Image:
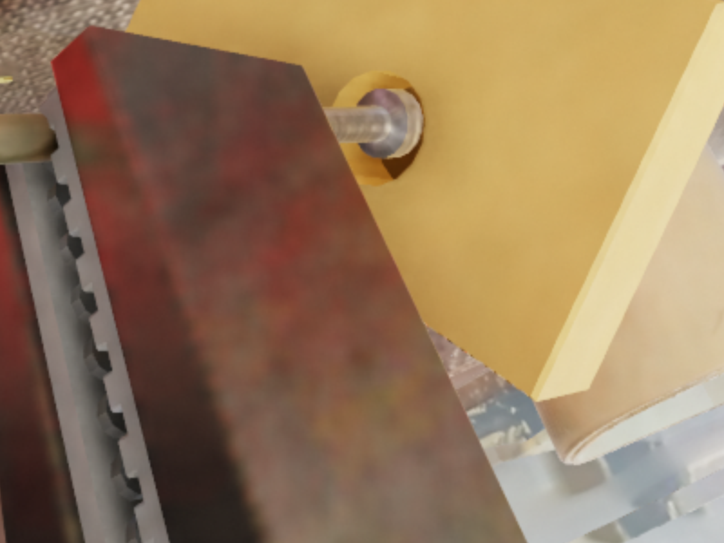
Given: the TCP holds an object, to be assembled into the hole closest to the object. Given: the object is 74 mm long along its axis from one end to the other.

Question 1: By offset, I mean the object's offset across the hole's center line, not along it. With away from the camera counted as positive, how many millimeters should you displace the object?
6 mm
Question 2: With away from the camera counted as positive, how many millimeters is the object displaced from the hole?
-6 mm
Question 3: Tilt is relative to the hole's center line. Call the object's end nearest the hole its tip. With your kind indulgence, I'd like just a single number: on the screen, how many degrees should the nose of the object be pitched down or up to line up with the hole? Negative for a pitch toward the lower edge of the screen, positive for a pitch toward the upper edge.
-7.5°
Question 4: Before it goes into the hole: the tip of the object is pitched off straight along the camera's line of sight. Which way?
Toward the lens
